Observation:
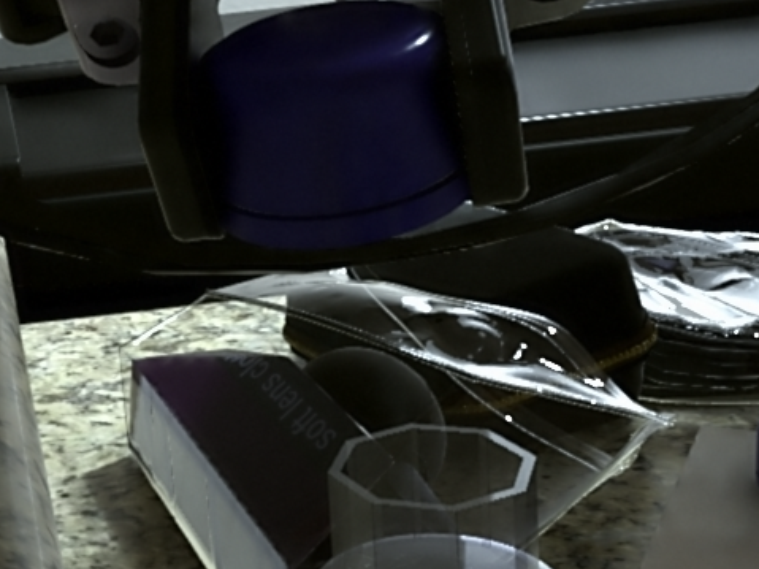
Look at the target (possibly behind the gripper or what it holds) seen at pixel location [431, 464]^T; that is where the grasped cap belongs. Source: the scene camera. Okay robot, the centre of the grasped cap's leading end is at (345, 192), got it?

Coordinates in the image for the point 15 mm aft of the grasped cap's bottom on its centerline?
(325, 74)
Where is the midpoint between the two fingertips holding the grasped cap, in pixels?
(334, 172)
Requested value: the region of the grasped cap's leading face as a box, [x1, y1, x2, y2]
[218, 142, 479, 249]
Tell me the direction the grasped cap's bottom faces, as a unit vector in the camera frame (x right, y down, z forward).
[0.23, 0.92, 0.33]
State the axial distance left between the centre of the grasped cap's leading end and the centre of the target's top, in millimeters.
36.9
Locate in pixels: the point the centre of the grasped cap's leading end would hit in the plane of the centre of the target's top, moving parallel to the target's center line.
(361, 478)
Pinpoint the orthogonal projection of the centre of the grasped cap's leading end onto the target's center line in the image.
(419, 180)
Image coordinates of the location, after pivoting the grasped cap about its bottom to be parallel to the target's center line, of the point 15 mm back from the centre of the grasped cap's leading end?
(339, 68)
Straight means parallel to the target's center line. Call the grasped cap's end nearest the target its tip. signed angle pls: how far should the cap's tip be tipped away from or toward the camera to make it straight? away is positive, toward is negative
-7°
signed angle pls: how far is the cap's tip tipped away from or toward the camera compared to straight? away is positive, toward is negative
+7°
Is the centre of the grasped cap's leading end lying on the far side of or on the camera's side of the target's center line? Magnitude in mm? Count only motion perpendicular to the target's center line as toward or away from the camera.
3.8 mm to the camera's side
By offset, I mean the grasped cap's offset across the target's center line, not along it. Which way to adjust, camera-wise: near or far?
Far.
